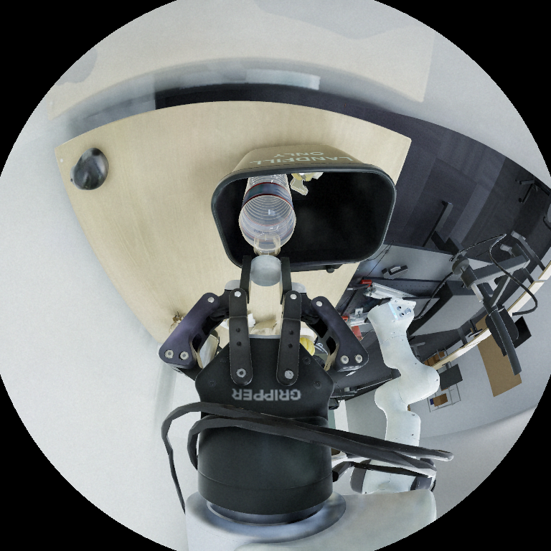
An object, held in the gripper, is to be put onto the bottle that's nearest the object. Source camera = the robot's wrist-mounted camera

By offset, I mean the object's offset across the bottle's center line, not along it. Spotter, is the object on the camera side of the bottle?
No
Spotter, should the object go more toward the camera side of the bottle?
Yes
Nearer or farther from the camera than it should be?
farther
